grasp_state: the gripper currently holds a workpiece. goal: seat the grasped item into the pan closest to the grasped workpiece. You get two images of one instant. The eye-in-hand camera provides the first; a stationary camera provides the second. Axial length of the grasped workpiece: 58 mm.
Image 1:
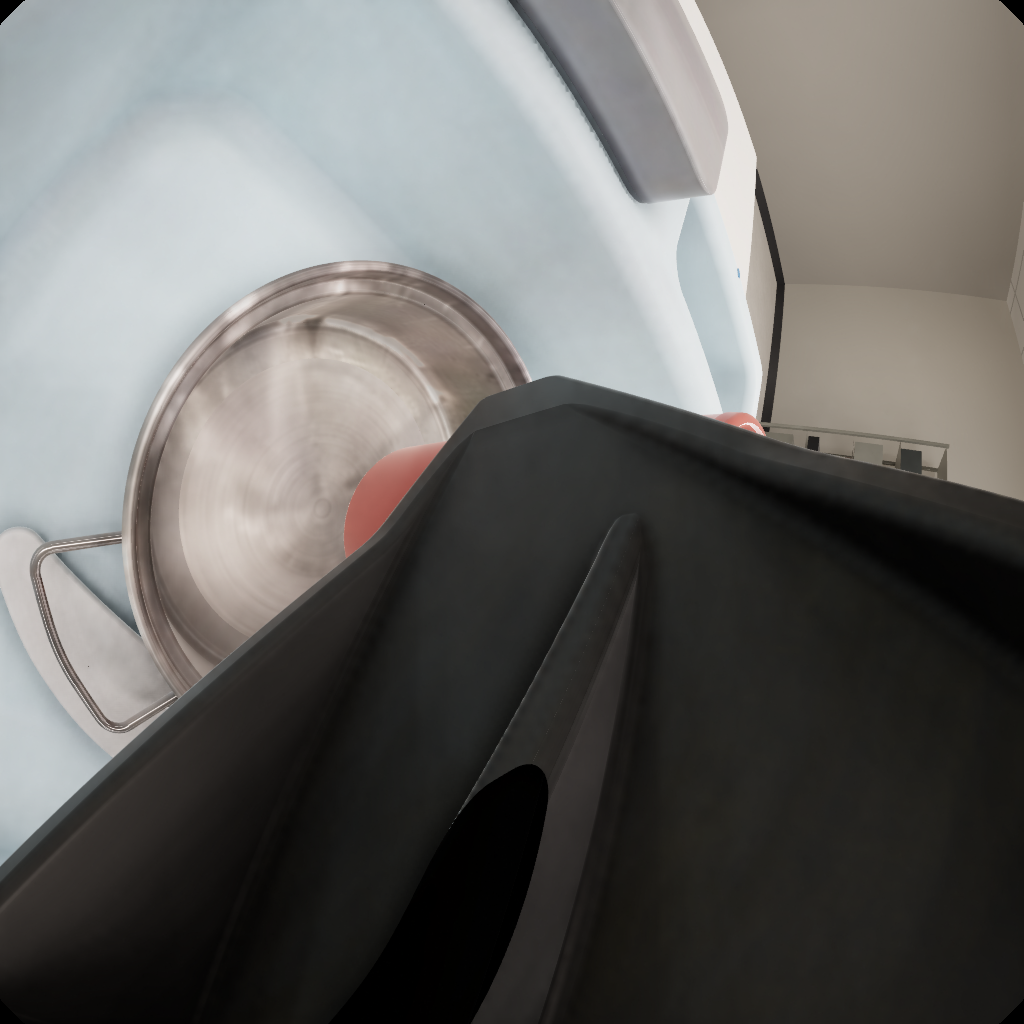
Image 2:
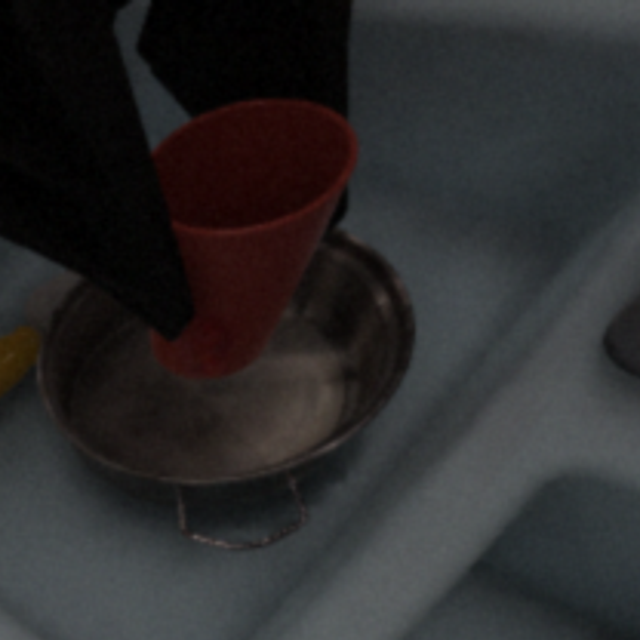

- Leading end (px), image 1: (414, 529)
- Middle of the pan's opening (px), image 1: (397, 532)
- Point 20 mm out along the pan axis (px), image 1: (474, 553)
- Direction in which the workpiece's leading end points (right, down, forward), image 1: [-0.74, -0.12, 0.66]
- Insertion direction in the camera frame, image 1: [-0.77, -0.14, 0.62]
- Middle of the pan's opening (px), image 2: (204, 340)
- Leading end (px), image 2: (207, 339)
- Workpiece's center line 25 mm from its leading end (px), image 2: (220, 276)
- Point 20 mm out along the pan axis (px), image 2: (211, 295)
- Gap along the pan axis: 2.9 mm
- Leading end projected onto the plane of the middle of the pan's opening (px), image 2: (206, 345)
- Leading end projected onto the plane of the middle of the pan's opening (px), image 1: (405, 527)
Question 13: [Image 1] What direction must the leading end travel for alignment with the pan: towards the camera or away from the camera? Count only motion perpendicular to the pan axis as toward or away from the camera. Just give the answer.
Towards
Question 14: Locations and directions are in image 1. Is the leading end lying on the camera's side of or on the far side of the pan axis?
Far side
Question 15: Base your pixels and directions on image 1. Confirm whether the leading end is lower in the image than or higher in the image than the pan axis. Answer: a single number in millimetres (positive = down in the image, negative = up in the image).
-1.3
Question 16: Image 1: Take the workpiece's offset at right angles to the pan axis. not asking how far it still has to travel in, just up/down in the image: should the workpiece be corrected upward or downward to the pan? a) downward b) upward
a
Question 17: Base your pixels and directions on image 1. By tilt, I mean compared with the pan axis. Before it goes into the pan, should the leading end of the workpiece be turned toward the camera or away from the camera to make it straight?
toward
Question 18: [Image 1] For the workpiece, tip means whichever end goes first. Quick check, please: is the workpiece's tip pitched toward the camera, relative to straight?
No
